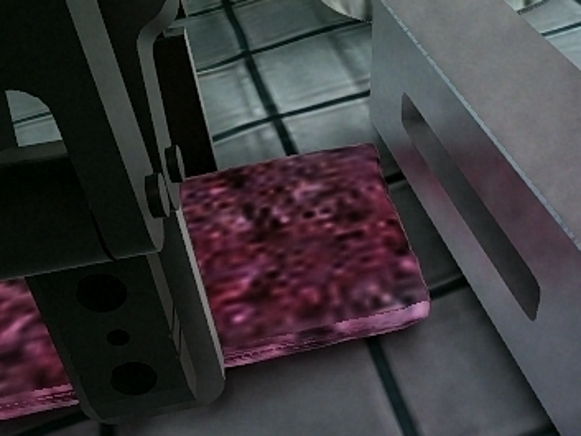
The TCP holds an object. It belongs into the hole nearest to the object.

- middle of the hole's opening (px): (458, 190)
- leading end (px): (401, 216)
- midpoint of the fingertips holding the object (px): (165, 268)
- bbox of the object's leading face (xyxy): [377, 143, 433, 310]
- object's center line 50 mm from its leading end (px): (152, 268)
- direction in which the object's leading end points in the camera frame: [0.97, -0.20, 0.12]
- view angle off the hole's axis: 69 deg
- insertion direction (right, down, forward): [0.94, -0.15, 0.31]
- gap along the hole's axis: 4.9 mm
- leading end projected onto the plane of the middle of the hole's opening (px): (424, 212)

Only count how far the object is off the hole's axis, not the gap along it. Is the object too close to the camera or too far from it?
Too far

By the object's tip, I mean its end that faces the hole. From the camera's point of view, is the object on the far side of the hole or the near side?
The far side

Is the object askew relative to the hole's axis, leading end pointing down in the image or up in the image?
up

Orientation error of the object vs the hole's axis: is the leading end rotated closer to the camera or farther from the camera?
closer

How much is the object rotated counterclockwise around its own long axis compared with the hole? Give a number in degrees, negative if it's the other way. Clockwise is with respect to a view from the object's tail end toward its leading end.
+4

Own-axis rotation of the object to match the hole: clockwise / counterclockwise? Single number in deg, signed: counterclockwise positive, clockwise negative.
-4
